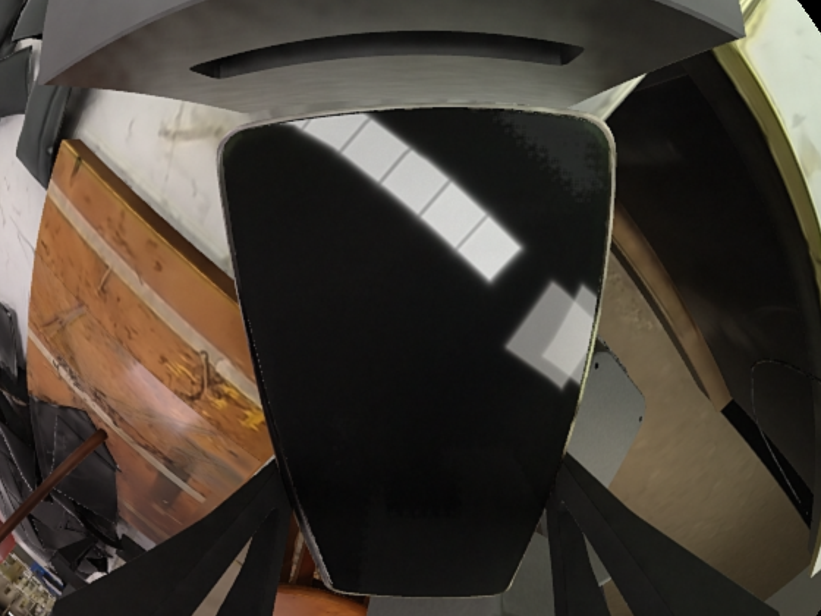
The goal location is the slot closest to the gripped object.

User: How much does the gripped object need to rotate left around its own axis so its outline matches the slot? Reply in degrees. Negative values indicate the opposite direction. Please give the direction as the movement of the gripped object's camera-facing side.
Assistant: 2

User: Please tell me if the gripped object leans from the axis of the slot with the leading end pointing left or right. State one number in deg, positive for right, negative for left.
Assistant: -3

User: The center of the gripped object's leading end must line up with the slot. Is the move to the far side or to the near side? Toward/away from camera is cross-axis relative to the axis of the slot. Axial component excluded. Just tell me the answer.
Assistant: far side

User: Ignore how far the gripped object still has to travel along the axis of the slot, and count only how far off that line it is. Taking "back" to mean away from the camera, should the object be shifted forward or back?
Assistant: back

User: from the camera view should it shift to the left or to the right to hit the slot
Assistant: to the left

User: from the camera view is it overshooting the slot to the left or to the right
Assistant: to the right

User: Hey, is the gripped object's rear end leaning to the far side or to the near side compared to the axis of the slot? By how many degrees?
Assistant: far side, 1°

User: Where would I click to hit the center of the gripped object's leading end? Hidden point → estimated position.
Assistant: (409,104)

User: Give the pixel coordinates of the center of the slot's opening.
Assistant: (374,45)

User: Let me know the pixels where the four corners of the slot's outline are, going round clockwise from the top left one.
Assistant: (183,68), (588,47), (563,67), (219,80)

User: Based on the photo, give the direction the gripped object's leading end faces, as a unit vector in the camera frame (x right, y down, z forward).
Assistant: [-0.06, -0.91, -0.40]

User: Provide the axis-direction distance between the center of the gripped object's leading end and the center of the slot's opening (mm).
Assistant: 13.1 mm

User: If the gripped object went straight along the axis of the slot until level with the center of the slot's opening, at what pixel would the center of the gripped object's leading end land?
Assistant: (408,40)
